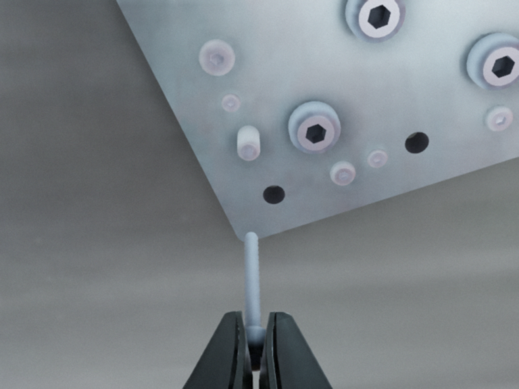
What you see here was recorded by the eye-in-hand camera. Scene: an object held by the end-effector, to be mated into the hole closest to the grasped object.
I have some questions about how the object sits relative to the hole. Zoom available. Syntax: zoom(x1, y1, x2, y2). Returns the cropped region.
zoom(170, 120, 370, 320)
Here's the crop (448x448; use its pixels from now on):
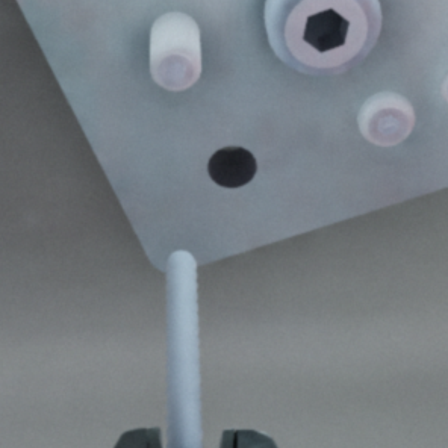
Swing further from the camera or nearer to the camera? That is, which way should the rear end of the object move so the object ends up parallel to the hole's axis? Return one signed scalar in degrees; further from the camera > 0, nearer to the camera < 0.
1
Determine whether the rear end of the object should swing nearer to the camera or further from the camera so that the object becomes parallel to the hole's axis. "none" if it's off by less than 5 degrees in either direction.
none
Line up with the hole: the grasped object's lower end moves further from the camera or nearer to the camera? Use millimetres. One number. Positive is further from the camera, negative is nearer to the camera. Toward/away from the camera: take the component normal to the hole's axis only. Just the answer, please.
-3
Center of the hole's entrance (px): (232, 167)
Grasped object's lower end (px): (181, 260)
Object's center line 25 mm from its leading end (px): (184, 416)
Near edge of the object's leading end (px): (180, 248)
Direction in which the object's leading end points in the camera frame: [-0.03, -0.51, 0.86]
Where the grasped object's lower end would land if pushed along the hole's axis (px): (179, 192)
